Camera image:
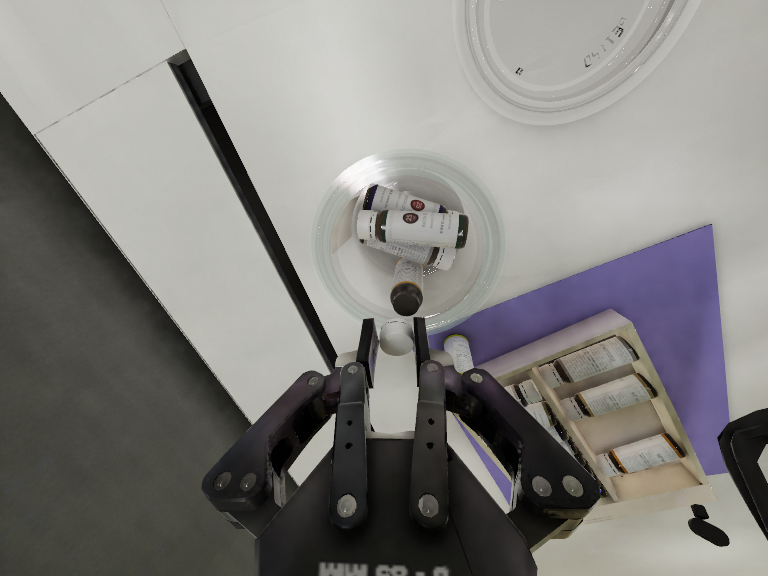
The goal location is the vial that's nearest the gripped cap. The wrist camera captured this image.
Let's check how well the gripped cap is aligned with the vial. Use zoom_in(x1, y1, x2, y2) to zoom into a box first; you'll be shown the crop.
zoom_in(360, 260, 460, 360)
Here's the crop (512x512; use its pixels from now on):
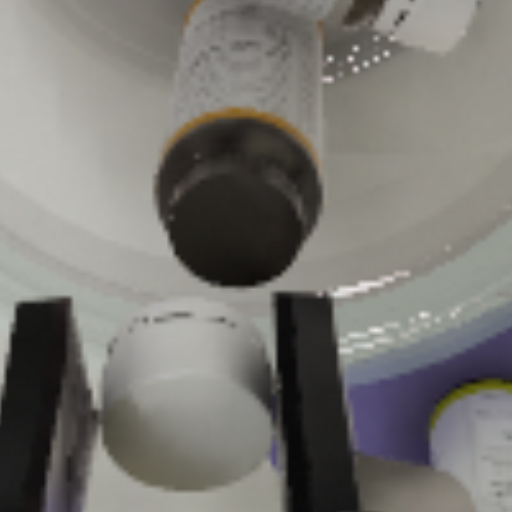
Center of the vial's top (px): [234, 232]
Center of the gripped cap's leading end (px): [187, 356]
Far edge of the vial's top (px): [227, 288]
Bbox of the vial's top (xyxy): [168, 173, 301, 288]
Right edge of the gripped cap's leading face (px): [267, 361]
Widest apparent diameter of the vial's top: 135 px
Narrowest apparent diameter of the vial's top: 114 px
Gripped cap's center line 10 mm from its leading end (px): [187, 414]
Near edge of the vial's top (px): [242, 173]
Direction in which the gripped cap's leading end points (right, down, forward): [0.03, -0.59, 0.81]
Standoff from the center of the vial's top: 17 mm
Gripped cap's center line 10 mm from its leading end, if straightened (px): [180, 404]
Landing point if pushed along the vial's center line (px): [196, 285]
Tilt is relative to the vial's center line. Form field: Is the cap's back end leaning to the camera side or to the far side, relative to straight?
The back end leans 9° to the far side.
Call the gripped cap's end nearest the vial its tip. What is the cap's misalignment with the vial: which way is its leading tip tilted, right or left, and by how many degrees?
Left, 5 degrees
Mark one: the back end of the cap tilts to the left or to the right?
right
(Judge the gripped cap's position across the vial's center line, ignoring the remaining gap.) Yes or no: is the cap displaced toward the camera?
No
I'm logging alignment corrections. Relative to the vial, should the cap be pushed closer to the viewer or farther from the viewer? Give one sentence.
It should be pushed closer to the viewer.
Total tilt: 10°
